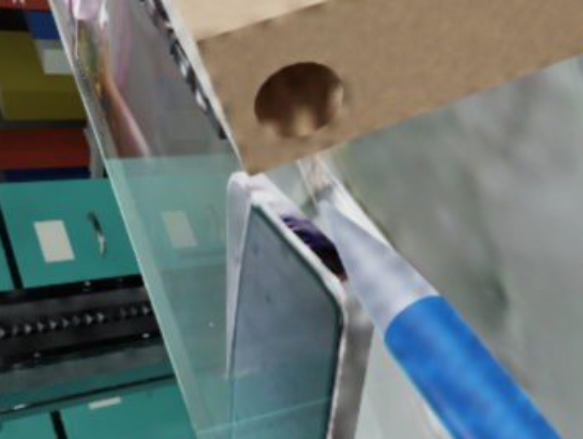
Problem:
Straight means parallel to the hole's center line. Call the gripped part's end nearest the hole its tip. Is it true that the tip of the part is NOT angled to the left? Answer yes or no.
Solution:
no

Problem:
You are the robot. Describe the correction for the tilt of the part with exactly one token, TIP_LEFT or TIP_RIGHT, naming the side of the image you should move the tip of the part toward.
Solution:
TIP_RIGHT

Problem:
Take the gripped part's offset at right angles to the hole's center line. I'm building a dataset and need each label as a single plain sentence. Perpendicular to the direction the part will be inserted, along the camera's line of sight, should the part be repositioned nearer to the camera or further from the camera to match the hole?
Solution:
It should be repositioned further from the camera.

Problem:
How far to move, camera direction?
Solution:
5.0 mm away from the camera.

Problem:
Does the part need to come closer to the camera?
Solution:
No.

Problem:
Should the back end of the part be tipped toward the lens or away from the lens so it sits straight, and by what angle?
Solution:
Away from the lens, 5°

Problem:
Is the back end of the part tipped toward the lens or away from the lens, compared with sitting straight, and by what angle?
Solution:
Toward the lens, 5°

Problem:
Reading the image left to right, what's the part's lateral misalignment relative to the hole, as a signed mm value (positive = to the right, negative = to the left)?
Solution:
-4.0 mm

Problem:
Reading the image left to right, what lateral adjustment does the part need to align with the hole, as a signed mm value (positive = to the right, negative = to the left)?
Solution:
+4.0 mm

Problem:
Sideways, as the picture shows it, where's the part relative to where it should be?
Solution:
Too far left
